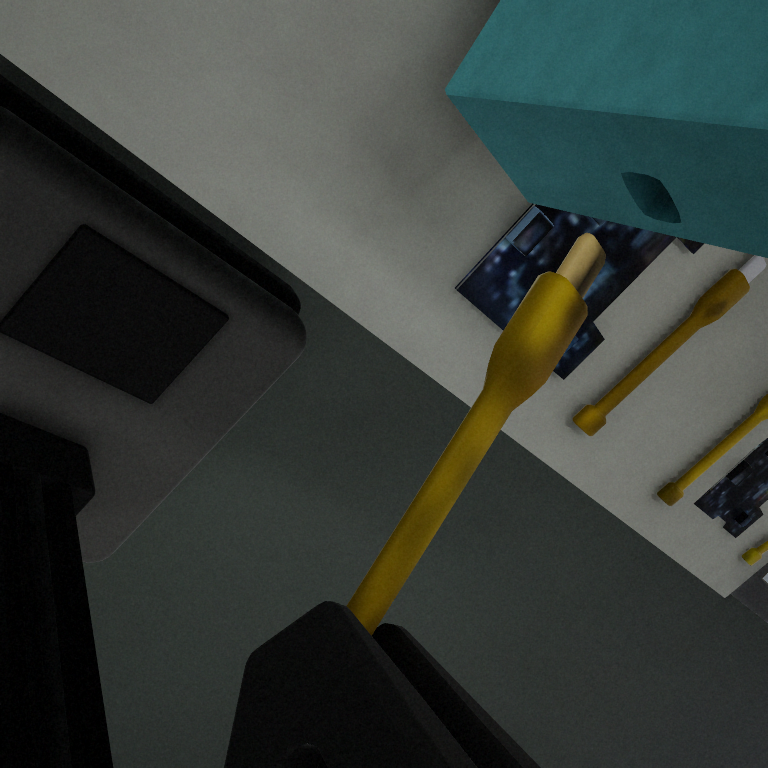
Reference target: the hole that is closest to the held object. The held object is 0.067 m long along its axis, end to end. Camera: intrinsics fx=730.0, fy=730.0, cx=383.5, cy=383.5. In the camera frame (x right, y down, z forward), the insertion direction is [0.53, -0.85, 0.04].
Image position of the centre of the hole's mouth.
[651, 198]

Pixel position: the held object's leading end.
[595, 244]

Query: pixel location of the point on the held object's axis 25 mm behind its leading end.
[493, 406]

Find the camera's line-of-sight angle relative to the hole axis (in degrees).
66

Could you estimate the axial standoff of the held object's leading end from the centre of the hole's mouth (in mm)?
12.3

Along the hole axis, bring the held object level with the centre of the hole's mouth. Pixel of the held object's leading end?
[644, 164]

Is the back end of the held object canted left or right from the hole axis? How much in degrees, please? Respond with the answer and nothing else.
1° left

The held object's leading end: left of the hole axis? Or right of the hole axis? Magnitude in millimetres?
3.2 mm left

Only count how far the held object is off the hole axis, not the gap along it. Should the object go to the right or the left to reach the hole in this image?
The right

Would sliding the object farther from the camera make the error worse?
No

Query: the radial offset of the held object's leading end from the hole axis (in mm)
8.4
